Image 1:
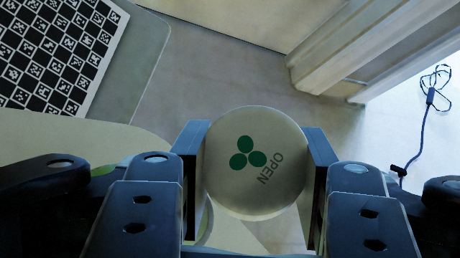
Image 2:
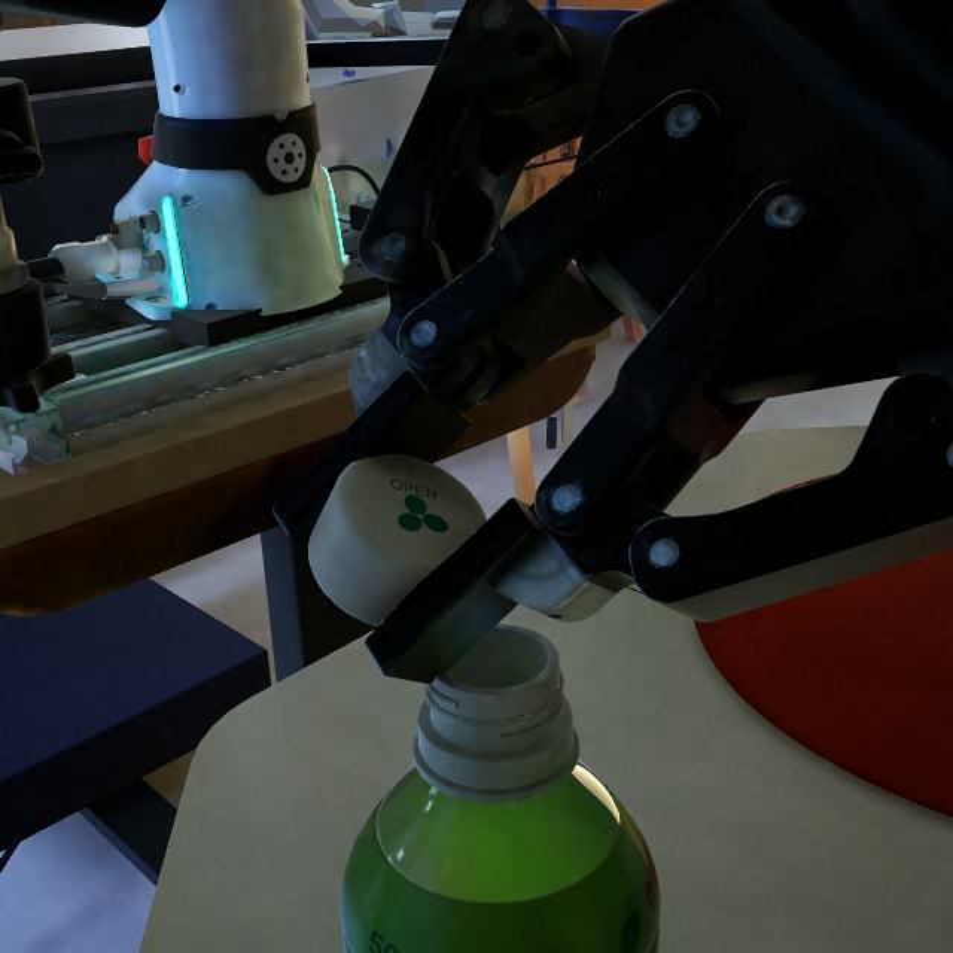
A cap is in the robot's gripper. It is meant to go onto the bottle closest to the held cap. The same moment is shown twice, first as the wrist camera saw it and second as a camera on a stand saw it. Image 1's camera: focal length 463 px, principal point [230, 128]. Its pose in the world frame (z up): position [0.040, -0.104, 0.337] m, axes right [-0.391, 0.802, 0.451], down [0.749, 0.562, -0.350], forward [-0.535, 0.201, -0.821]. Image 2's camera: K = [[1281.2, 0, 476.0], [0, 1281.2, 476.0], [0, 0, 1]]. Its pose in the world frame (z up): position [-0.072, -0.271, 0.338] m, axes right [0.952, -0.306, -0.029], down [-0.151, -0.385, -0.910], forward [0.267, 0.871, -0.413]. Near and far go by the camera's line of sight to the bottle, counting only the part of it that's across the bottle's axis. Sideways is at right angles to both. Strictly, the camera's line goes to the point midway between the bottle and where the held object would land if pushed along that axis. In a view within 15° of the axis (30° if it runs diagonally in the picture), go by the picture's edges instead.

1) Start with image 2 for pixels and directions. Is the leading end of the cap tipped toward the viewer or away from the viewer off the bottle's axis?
away
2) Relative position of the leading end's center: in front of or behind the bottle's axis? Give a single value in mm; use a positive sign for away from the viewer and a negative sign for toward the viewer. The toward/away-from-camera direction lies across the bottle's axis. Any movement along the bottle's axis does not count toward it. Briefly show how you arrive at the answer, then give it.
Image 2: leading end at [382, 571], bottle at [493, 657]
Image 1: leading end at [253, 170], bottle at [177, 214]
Let g be the gap along the axis, d the offset away from image 2's camera, and s the offset to the right in image 2
s ≈ -20.0 mm
In image 2 it looks 16.4 mm out along the axis: 0.84 g + 0.54 d + 0.03 s = 16.4
In image 1 it looks -0.5 mm across the axis (down is positive): 0.96 d + 0.28 s = -0.5
Solving: g = 16.8 mm, d = 5.3 mm
Final answer: +5.3
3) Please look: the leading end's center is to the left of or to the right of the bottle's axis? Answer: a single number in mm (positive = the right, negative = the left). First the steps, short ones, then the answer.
Leading end at [382, 571], bottle at [493, 657]
Gap along the axis ≈ 16.6 mm
Pushed straight on, it lands at [387, 647]
Its miss has a component of 105.0 px to the left
Scale that way ≈ 5.25 px/mm
Offset = 105.0 / 5.25 = 20.0 mm
Final answer: -20.0
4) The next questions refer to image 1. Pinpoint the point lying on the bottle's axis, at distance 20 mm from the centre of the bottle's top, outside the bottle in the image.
[204, 199]
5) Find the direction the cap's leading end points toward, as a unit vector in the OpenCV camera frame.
[0.03, 0.28, 0.96]
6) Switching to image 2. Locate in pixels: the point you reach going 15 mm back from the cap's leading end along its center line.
[411, 517]
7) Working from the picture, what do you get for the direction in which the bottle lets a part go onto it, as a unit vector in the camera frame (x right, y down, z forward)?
[0.03, 0.91, 0.41]
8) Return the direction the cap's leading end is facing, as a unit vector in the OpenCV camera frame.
[-0.39, 0.70, 0.60]
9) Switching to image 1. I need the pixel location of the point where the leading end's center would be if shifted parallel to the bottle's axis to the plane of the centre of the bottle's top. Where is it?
[228, 184]
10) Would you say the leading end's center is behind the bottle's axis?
yes
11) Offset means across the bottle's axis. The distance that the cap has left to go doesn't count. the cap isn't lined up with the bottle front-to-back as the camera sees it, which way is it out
back, away from the camera
